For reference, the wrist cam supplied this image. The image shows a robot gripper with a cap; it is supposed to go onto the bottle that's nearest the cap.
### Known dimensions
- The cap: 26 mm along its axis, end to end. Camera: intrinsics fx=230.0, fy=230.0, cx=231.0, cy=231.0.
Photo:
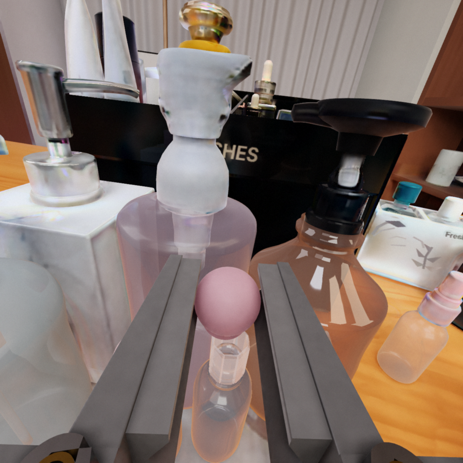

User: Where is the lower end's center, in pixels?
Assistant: (225, 317)

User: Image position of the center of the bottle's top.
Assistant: (230, 339)

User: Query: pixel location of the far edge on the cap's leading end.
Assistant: (228, 297)

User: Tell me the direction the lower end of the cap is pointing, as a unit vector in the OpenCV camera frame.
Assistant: [-0.09, 0.75, 0.66]

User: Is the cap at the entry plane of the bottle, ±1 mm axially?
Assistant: no

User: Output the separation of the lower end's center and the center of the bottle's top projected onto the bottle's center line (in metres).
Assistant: 0.0164 m

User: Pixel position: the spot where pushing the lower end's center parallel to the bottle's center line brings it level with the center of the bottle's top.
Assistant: (221, 342)

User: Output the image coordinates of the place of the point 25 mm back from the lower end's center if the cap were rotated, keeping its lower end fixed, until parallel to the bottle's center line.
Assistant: (231, 269)

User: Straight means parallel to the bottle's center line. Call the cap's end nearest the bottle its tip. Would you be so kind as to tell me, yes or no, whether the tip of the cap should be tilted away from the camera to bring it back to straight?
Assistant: No

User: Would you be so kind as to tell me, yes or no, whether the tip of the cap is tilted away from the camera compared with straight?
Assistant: Yes

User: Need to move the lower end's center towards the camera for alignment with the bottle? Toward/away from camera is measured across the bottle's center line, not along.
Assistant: no

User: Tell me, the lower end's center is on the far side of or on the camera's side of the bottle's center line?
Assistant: camera's side

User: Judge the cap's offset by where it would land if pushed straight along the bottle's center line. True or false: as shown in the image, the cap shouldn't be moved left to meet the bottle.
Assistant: True

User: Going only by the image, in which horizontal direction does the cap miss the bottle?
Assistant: Leftward
